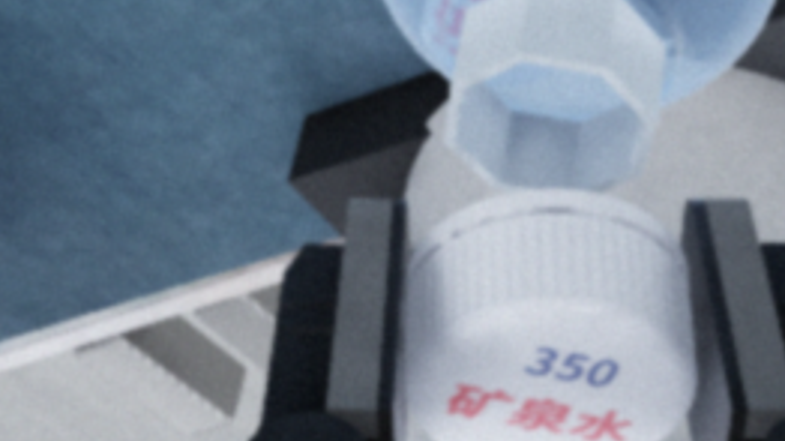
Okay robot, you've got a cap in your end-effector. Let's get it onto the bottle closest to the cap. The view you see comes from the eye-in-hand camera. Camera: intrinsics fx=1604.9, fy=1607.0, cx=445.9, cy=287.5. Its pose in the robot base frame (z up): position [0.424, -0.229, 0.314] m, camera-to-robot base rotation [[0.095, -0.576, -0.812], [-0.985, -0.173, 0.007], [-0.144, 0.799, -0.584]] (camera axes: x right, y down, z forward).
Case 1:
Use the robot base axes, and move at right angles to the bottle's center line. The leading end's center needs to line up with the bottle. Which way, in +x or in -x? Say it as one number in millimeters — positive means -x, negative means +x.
-1.7
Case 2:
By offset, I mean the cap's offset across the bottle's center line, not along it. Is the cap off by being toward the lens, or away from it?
Away from the lens, 1.8 mm.
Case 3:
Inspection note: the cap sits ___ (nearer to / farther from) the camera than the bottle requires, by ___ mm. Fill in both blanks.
Farther from, 1.8 mm
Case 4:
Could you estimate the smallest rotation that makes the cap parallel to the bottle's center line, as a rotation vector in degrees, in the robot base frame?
[-8, -4, 0]
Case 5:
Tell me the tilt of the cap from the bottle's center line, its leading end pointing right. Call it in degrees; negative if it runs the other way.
-8
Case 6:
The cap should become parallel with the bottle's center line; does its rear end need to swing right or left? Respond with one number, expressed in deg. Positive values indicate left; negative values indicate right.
8
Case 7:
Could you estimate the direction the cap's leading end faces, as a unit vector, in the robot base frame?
[-0.06, 0.13, -0.99]
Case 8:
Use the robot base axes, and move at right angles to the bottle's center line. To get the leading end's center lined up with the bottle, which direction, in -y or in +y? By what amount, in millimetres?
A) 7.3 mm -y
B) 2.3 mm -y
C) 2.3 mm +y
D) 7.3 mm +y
C
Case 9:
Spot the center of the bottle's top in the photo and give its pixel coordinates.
(548, 131)
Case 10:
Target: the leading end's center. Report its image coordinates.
(546, 281)
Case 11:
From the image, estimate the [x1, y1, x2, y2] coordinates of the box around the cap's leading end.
[405, 186, 686, 365]
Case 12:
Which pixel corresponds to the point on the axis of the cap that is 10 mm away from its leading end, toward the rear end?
(549, 350)
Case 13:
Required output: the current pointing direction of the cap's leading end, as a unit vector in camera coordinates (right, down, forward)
[0.00, -0.78, 0.63]
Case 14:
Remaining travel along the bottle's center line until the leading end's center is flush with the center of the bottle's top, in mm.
21.7 mm
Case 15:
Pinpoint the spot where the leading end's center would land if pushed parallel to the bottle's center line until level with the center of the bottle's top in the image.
(564, 143)
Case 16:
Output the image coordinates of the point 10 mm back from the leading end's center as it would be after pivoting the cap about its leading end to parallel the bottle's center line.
(536, 351)
